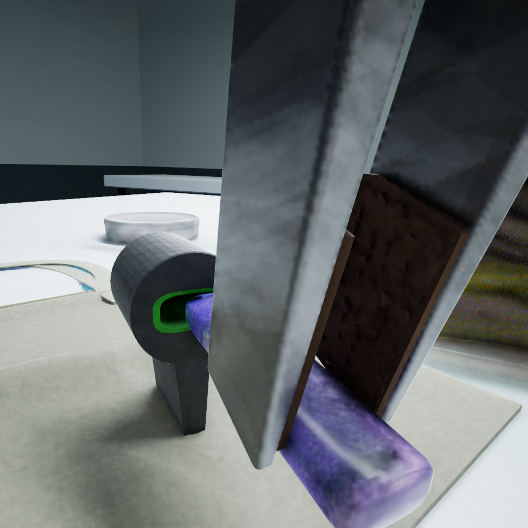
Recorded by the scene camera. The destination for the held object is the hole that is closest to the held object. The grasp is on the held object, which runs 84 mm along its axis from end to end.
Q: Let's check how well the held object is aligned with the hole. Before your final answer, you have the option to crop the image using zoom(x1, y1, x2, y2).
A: zoom(60, 200, 350, 490)
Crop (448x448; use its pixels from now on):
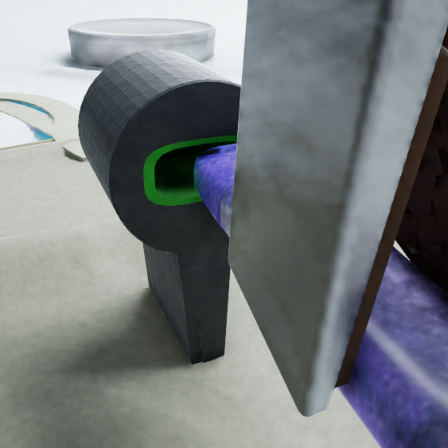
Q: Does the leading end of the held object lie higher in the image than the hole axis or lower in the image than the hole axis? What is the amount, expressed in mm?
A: 1.5 mm higher
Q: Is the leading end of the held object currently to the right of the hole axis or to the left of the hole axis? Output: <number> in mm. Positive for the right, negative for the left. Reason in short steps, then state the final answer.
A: Leading end at [235, 163], hole at [204, 170]
Gap along the axis ≈ 3.1 mm
Pushed straight in, it lands at [230, 158]
Its miss has a component of 26.3 px to the right
Scale that way ≈ 4.36 px/mm
Offset = 26.3 / 4.36 = 6.0 mm
Answer: 6.0
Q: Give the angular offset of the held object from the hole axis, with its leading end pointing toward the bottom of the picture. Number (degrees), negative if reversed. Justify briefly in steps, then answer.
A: Leading end at [235, 163]
50 mm back along its center line: [354, 293]
If it were straight, that would be at [357, 266]
The difference has a component of 27.1 px toward the bottom of the picture
At about 5.89 px/mm, that's 27.1 / 5.89 = 4.6 mm
Its tail end leans asin(4.6 / 50) = 5° that way, so its leading end points toward the top of the picture
Answer: -5
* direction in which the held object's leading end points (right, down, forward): [-0.47, -0.31, 0.83]
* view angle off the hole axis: 27°
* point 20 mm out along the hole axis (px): [238, 203]
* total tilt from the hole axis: 5°
